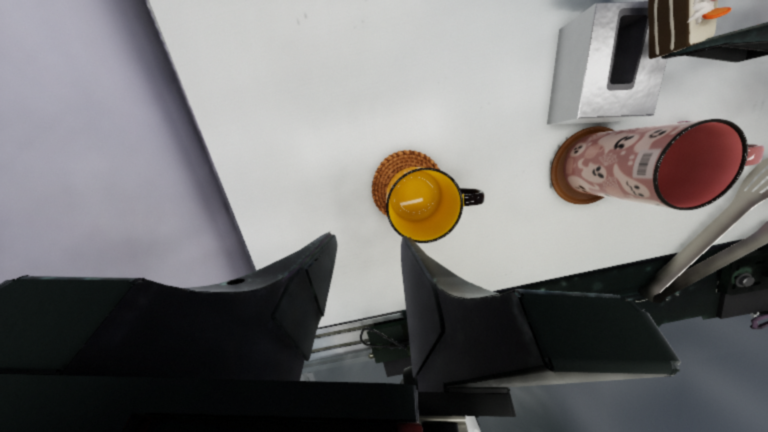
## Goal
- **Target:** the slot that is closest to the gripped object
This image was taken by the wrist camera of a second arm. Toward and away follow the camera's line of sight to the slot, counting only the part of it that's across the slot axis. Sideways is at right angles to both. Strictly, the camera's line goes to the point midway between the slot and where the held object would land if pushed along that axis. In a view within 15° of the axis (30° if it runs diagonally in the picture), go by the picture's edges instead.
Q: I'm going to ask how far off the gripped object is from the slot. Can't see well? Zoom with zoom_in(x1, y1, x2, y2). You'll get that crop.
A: zoom_in(560, 0, 710, 150)
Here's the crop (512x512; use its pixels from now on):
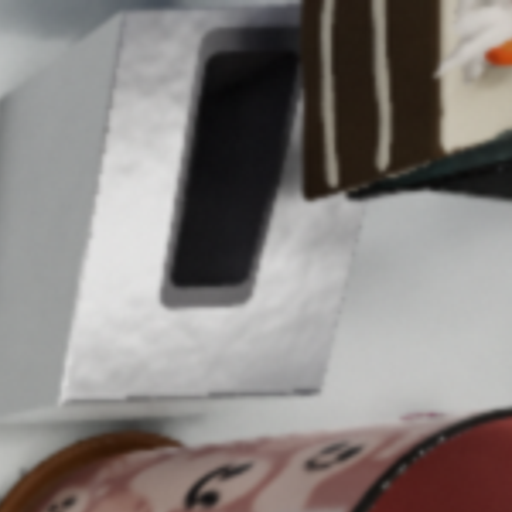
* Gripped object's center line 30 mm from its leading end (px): (469, 13)
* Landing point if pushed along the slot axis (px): (251, 118)
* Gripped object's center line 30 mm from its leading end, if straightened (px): (475, 9)
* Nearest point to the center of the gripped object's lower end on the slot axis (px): (316, 135)
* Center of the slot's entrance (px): (231, 172)
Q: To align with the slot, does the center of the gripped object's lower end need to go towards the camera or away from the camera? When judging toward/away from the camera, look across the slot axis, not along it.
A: Towards
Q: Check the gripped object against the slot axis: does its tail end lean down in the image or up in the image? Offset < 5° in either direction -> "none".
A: none
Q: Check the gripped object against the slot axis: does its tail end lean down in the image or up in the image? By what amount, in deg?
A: 0°
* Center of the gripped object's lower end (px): (339, 75)
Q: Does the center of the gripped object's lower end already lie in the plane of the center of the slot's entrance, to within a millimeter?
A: No
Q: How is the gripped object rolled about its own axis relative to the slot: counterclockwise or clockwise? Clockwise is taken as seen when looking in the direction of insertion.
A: Counterclockwise
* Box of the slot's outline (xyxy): [163, 48, 301, 288]
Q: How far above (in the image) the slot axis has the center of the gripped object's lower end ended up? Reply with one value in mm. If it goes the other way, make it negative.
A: 13
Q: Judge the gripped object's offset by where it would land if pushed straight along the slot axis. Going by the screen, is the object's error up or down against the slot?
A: The error is up on the screen.
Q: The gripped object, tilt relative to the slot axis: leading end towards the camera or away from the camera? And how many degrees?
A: Away, 3°
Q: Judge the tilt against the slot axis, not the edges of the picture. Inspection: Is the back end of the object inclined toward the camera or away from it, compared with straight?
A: The back end is inclined 3° toward the camera.
